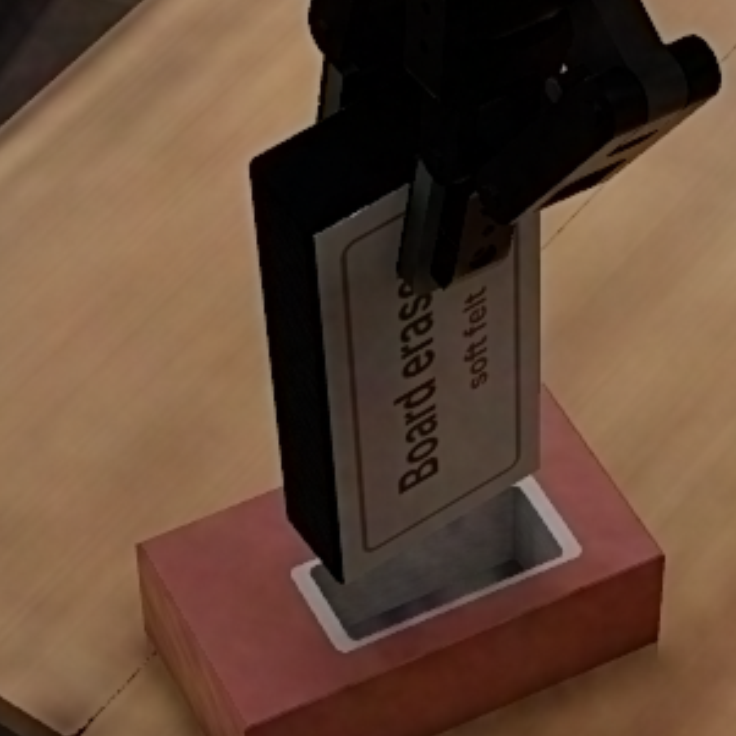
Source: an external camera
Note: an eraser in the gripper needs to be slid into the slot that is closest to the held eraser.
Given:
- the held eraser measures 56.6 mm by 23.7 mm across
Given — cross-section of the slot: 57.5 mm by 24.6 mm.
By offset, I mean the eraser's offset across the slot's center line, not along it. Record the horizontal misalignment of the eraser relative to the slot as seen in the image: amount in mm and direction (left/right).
5.1 mm left

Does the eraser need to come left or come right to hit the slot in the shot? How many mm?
Right, 5.1 mm

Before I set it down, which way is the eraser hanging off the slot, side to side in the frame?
Left

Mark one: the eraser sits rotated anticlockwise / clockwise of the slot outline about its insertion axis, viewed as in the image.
anticlockwise

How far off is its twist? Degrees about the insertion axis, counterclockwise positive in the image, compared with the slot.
+7

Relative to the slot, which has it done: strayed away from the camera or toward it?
toward

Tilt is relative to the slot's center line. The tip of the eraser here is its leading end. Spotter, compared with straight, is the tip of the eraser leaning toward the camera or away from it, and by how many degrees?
Away from the camera, 6°

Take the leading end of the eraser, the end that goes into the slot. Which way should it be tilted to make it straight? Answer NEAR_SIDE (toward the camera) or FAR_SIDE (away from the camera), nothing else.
NEAR_SIDE

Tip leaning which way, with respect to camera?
Away from the camera.
